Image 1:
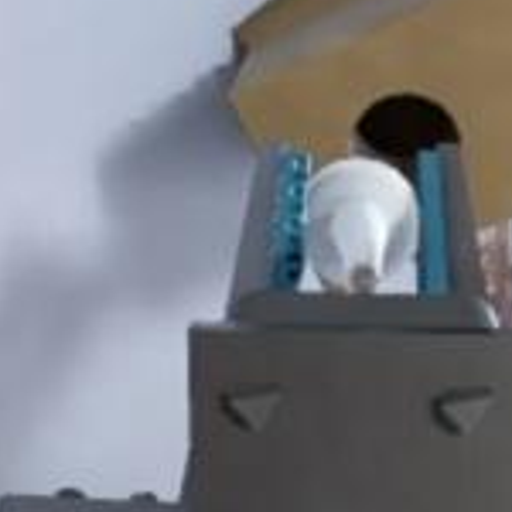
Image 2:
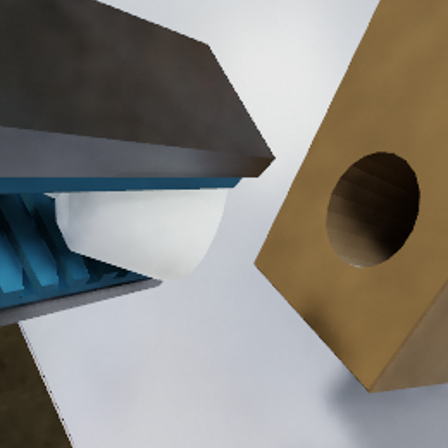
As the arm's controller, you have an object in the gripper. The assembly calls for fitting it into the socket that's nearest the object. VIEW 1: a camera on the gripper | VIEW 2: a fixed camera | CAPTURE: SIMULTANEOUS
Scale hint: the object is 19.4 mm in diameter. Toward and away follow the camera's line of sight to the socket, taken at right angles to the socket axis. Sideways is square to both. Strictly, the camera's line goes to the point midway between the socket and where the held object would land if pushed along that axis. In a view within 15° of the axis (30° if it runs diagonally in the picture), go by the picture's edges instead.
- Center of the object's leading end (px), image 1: (358, 217)
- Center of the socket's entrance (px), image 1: (405, 148)
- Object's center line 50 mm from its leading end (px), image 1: (362, 256)
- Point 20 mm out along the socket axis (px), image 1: (408, 176)
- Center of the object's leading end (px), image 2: (190, 216)
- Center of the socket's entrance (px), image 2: (368, 210)
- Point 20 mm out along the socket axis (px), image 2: (289, 181)
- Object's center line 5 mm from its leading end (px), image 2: (156, 202)
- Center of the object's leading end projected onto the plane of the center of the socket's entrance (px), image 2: (342, 252)
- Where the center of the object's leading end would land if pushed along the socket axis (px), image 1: (359, 165)
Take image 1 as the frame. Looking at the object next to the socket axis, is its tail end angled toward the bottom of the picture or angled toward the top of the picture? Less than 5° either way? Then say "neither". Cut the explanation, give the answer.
Up
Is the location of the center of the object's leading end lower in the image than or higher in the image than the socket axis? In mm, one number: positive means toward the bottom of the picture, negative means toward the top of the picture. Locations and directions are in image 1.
3.4
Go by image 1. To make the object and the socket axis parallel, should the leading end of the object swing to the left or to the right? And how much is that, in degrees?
Right, 1°
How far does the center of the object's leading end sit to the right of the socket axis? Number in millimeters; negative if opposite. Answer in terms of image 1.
-8.6
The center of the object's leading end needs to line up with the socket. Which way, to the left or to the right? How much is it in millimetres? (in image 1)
Right, 8.6 mm
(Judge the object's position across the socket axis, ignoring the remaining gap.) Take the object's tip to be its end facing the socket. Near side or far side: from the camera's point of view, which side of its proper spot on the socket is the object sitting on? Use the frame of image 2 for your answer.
Far side
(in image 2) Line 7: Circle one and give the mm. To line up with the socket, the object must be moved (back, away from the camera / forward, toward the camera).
Forward, toward the camera, 3.2 mm
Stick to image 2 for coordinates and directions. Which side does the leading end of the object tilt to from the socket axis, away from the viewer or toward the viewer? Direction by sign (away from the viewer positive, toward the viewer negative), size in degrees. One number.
-8
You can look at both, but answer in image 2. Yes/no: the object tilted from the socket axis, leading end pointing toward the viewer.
Yes
